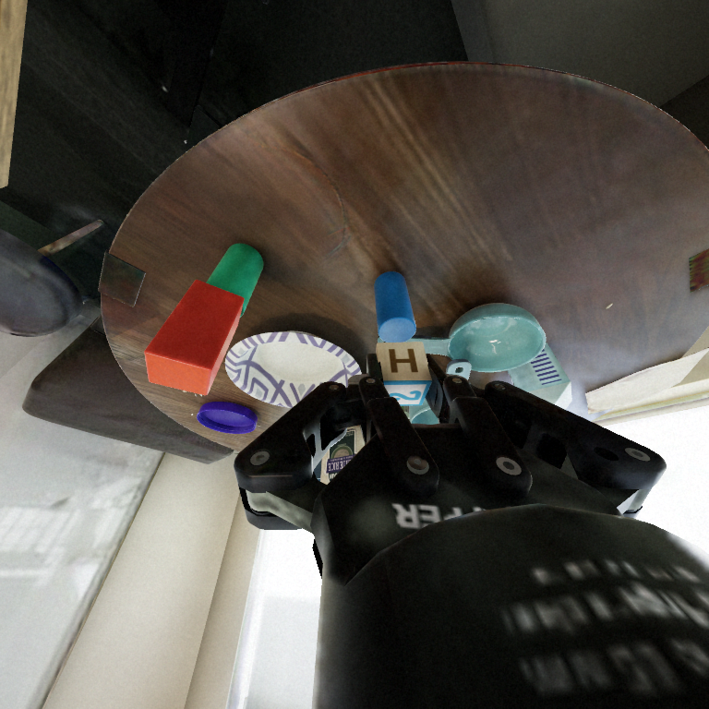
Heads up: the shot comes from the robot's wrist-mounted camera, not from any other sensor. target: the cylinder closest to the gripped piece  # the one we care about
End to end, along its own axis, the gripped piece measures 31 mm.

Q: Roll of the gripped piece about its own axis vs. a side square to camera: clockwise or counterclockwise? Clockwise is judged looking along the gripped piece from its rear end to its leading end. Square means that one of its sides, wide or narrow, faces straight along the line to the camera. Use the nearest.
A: clockwise

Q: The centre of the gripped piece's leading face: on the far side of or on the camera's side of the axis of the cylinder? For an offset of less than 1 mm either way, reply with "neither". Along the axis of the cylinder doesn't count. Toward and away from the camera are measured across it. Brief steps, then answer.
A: Leading end at (396, 355), cylinder at (397, 331)
Gap along the axis ≈ 25.6 mm
Pushed straight on, it lands at (393, 329)
Its miss has a component of 3.1 px towards the camera
Scale that way ≈ 0.92 px/mm
Offset = 3.1 / 0.92 = 3.4 mm
=> camera's side

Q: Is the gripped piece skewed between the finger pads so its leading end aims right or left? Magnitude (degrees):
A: 0°

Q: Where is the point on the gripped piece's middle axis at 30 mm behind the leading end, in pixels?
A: (402, 393)

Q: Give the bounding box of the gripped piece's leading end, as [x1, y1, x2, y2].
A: [374, 340, 423, 368]

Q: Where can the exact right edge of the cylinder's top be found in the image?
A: (416, 328)

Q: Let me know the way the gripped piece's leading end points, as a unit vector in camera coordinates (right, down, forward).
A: [-0.01, -0.78, 0.63]

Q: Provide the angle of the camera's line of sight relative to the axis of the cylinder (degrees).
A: 46°

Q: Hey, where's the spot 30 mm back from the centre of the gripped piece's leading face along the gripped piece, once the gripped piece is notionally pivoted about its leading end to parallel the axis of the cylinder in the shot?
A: (402, 393)
